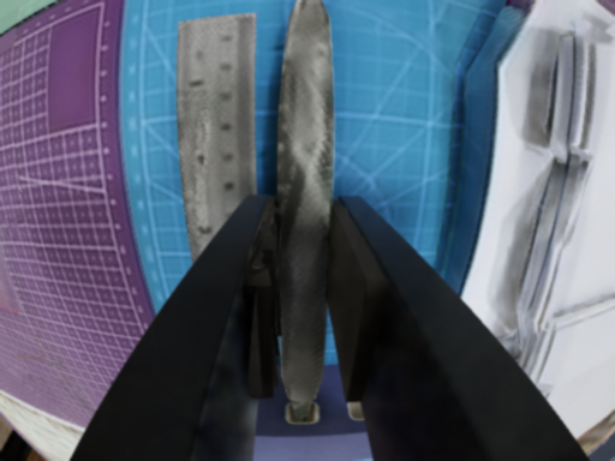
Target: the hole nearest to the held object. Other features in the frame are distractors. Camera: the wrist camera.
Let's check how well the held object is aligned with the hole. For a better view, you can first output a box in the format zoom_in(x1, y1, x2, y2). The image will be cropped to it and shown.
zoom_in(250, 331, 380, 461)
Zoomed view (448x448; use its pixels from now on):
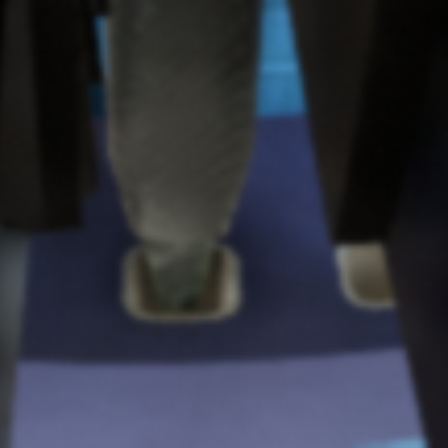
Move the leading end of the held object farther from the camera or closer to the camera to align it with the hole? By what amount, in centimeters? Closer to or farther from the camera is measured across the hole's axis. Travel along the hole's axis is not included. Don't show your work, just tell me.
0.45 cm farther
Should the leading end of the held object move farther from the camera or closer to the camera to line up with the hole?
farther
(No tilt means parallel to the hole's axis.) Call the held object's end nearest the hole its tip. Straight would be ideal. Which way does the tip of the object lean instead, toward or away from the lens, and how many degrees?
Toward the lens, 7°
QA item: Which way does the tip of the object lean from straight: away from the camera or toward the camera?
The tip leans 7° toward the camera.
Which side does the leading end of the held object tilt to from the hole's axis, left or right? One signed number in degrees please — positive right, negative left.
0
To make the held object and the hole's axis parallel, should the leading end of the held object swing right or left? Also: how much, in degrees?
0°
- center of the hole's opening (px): (181, 280)
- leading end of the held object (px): (178, 310)
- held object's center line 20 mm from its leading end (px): (179, 198)
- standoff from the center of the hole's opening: 0.04 cm
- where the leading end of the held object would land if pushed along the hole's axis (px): (178, 311)
